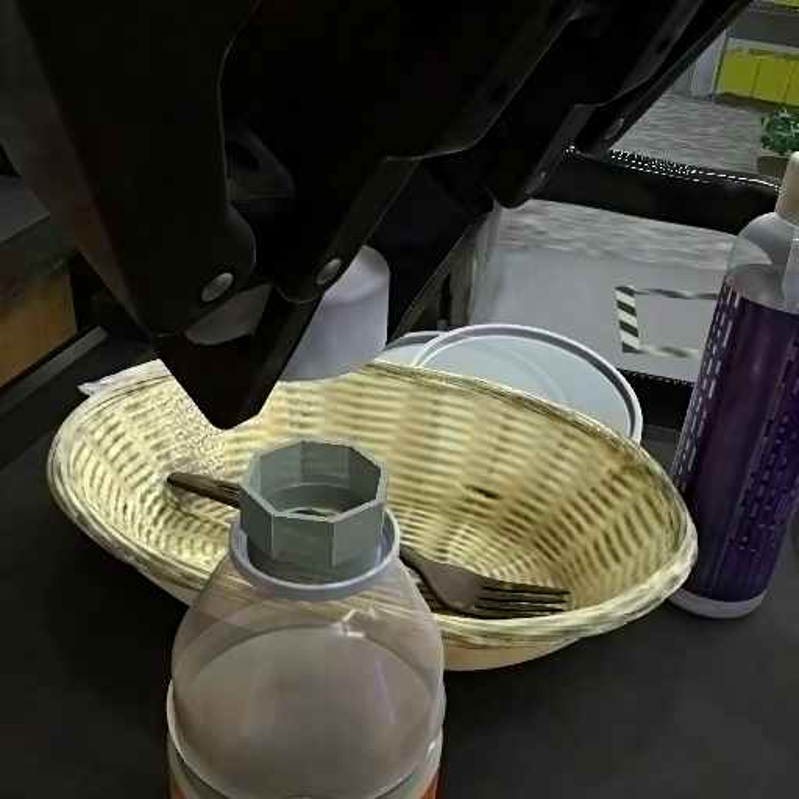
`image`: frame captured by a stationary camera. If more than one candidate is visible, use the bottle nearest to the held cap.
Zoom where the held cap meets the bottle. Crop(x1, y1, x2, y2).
crop(170, 260, 490, 580)
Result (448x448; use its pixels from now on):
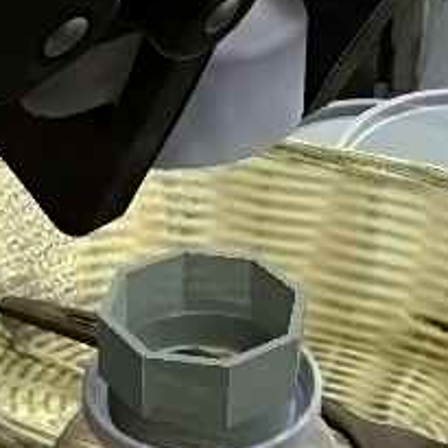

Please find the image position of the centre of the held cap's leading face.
[167, 103]

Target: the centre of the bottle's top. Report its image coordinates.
[204, 301]

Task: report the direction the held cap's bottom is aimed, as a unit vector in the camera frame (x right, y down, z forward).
[-0.06, 0.86, 0.51]

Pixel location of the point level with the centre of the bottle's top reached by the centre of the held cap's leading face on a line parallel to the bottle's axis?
[166, 290]

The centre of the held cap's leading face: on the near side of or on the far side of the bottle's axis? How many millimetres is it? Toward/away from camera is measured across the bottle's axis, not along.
2.6 mm to the far side

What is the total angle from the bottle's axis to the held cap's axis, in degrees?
0
